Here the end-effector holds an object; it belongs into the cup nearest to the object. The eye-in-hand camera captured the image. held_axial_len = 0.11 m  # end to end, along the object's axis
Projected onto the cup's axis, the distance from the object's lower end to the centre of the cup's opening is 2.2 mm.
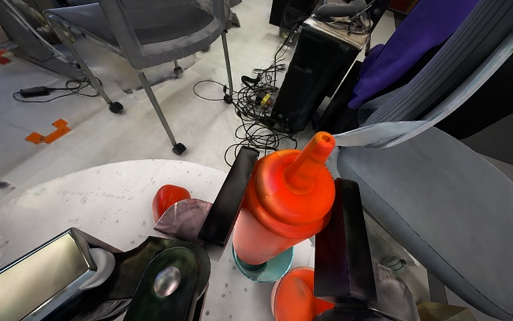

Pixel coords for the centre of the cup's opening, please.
x=263, y=245

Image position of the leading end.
x=254, y=238

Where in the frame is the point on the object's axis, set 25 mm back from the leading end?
x=261, y=233

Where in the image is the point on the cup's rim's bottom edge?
x=264, y=282

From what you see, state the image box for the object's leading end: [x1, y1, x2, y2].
[232, 216, 276, 264]

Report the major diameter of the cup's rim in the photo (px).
66

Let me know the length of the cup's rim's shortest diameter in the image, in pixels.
58

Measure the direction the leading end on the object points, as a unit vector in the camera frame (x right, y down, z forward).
[-0.17, 0.53, 0.83]

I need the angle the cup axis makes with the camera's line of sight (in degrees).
13

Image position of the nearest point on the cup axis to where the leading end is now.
x=264, y=245

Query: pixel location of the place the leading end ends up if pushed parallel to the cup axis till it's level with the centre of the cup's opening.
x=254, y=239

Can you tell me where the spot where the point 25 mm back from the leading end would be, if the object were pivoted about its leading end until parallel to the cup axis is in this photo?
x=260, y=233

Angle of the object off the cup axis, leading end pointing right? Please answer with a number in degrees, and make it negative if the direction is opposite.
-1

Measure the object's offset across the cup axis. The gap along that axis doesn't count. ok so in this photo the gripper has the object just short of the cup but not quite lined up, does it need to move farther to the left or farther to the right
farther to the right

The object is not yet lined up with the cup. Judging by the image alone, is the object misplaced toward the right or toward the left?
Toward the left

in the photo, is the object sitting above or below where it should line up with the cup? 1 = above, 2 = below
1
